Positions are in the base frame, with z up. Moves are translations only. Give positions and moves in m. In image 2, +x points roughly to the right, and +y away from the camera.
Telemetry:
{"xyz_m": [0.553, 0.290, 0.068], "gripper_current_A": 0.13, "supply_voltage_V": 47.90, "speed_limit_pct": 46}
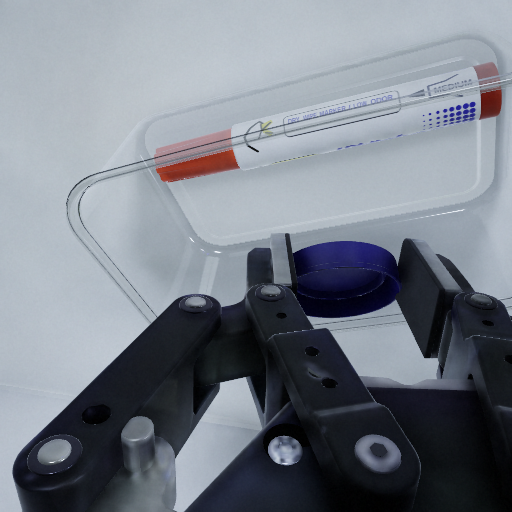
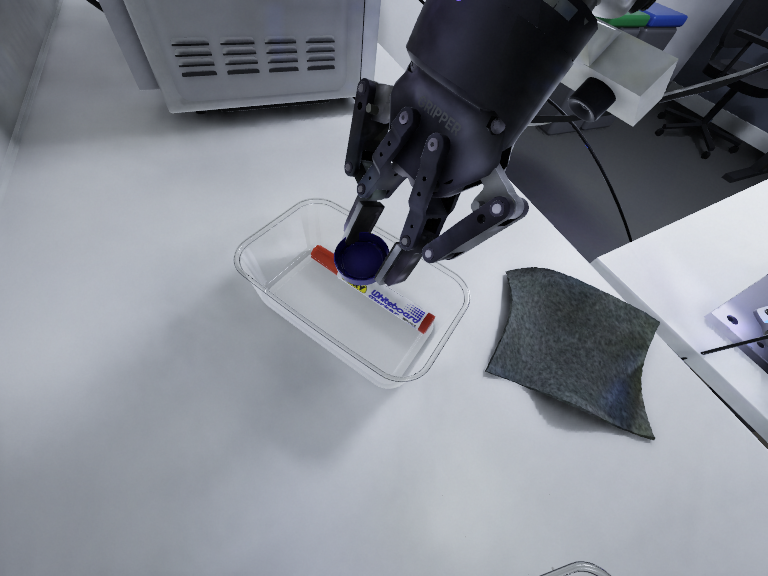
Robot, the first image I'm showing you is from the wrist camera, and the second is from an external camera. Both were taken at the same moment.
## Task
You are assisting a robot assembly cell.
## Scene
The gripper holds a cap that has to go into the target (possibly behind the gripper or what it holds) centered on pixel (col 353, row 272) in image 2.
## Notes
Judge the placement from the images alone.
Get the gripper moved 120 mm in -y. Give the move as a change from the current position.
[0.000, -0.120, 0.000]
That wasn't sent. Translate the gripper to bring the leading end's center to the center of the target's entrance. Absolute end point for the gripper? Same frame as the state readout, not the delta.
[0.546, 0.289, 0.054]
